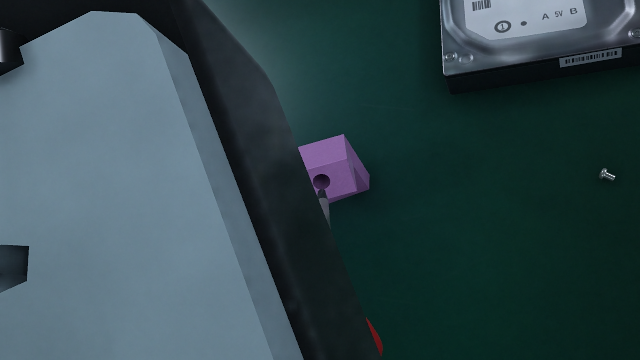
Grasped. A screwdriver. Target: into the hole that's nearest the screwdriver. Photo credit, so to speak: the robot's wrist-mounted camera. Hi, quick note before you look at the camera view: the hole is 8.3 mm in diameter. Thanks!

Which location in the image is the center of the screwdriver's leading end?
(321,189)
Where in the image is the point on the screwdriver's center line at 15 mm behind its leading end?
(322,204)
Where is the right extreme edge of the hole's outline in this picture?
(330,181)
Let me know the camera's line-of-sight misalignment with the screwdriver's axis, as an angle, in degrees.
23°
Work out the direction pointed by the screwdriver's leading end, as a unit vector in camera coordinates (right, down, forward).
[-0.01, -0.38, 0.93]
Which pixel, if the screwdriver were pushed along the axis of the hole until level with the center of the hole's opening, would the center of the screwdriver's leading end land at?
(320,167)
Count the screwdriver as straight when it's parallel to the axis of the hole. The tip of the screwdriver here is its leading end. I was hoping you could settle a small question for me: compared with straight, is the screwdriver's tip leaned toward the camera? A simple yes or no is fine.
No
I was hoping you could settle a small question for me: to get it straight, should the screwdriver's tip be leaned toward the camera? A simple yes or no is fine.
Yes
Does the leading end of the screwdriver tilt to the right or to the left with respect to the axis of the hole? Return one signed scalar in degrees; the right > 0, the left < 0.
0
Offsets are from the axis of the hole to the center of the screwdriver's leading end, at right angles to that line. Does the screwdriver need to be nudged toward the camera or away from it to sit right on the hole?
Away from it
